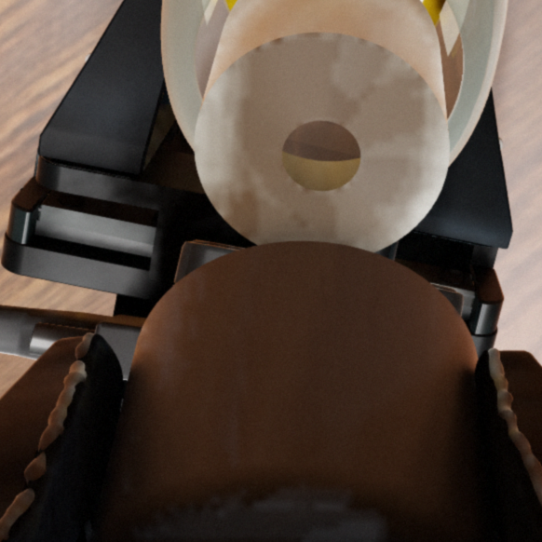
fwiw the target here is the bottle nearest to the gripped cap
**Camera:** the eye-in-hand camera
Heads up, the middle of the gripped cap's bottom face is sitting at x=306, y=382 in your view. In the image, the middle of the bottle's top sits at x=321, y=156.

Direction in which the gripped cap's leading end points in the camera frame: [0.01, -0.46, 0.89]
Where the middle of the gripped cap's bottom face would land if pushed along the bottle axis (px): x=314, y=282

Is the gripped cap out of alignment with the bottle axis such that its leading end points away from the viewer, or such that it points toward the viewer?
Toward

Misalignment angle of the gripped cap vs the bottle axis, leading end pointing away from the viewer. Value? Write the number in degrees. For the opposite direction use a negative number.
-5

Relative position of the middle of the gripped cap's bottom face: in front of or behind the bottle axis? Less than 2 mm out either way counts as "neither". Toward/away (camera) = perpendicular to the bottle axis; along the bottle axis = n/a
Behind

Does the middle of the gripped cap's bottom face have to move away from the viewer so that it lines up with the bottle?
No
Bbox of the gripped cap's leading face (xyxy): [134, 241, 479, 504]
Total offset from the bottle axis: 15.1 mm
